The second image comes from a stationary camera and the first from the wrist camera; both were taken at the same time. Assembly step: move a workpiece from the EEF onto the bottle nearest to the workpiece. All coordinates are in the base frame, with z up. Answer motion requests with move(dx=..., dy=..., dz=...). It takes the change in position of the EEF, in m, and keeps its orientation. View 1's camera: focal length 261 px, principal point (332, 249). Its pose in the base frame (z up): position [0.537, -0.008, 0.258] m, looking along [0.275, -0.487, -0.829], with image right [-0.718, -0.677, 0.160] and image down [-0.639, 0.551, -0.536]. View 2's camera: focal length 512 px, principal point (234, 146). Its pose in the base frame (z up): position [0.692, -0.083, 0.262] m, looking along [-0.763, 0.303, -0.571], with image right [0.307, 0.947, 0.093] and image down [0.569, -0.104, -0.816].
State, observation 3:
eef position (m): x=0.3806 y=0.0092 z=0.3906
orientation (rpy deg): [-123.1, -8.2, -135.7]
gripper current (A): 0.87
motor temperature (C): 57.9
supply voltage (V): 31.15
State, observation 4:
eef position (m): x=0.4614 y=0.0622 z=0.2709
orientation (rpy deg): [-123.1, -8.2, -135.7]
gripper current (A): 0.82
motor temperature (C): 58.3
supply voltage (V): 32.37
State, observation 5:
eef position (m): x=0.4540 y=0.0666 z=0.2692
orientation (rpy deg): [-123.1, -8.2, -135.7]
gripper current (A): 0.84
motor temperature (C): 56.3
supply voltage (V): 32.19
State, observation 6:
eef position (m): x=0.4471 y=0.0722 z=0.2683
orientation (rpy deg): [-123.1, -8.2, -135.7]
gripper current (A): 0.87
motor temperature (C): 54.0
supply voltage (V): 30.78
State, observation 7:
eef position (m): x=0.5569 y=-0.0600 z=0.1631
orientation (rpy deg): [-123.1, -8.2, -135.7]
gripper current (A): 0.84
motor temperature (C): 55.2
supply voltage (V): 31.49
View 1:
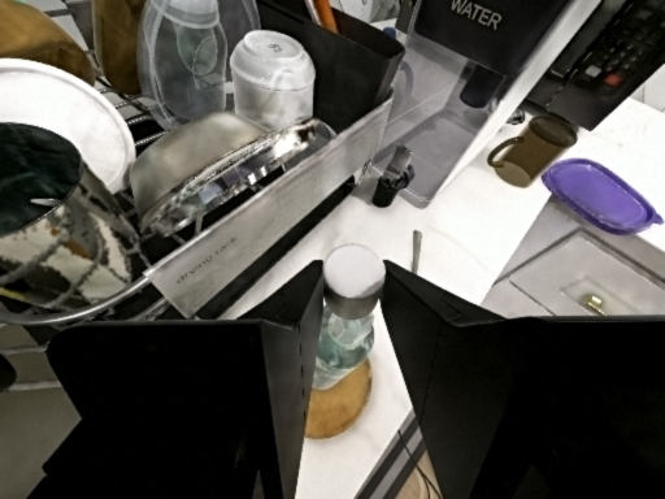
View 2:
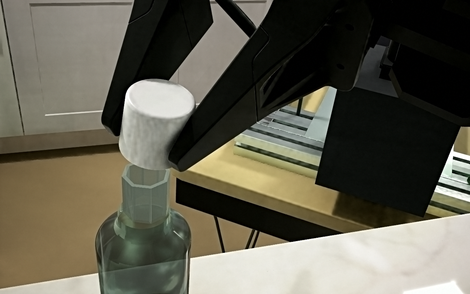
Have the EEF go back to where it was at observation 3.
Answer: move(dx=-0.1763, dy=0.0692, dz=0.2275)

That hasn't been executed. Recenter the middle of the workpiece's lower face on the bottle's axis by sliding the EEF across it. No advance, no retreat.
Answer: move(dx=-0.0073, dy=-0.0011, dz=0.0000)
